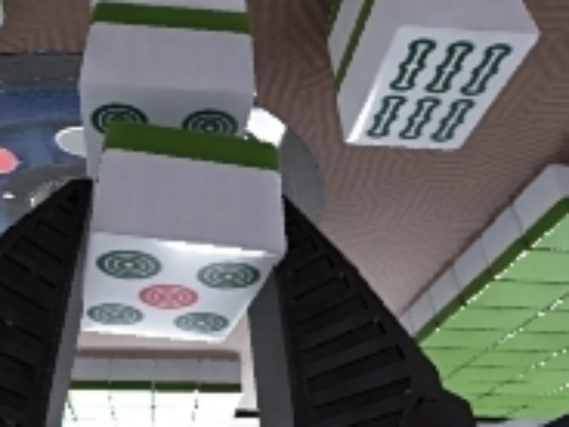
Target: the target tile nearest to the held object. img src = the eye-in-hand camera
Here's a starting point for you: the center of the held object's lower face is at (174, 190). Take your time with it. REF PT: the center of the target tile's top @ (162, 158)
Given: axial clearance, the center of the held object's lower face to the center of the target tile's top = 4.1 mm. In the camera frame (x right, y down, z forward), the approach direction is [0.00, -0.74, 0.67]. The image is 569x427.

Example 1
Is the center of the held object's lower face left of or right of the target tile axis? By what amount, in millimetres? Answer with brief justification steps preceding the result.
Leading end at (174, 190), target tile at (162, 158)
Gap along the axis ≈ 4.1 mm
Pushed straight on, it lands at (175, 176)
Its miss has a component of 13.7 px right
Scale that way ≈ 4.29 px/mm
Offset = 13.7 / 4.29 = 3.2 mm
Answer: Right, 3.2 mm

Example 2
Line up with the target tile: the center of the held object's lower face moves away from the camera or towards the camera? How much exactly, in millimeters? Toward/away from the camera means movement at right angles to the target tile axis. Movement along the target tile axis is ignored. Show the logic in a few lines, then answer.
Leading end at (174, 190), target tile at (162, 158)
Gap along the axis ≈ 4.1 mm
Pushed straight on, it lands at (175, 176)
Its miss has a component of 17.3 px away from the camera
Scale that way ≈ 2.36 px/mm
Offset = 17.3 / 2.36 = 7.3 mm
Answer: Towards, 7.3 mm

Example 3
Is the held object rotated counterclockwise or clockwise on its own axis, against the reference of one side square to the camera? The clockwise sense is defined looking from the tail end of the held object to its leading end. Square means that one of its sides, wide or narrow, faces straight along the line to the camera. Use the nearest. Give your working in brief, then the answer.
Across its leading end, its midline runs from (97, 181) to (248, 200)
Square to the camera, that would run from (97, 187) to (250, 194)
So it's rolled about 8° clockwise
Answer: Clockwise

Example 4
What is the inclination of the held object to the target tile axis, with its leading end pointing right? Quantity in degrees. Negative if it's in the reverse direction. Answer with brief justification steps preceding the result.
Leading end at (174, 190)
20 mm back along its center line: (170, 273)
If it were straight, that would be at (171, 273)
The difference has a component of 1.0 px left
At about 4.75 px/mm, that's 1.0 / 4.75 = 0.2 mm
Its tail end leans asin(0.2 / 20) = 1° that way, so its leading end points right
Answer: 1

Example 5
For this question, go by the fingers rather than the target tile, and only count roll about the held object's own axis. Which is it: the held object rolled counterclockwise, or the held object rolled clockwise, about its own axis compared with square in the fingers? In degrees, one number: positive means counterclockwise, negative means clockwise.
-5

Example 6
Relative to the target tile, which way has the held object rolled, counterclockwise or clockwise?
Clockwise
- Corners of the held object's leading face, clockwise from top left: (107, 114), (280, 139), (224, 247), (90, 232)
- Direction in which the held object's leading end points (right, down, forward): [0.01, -0.73, 0.68]
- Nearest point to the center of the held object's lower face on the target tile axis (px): (161, 173)
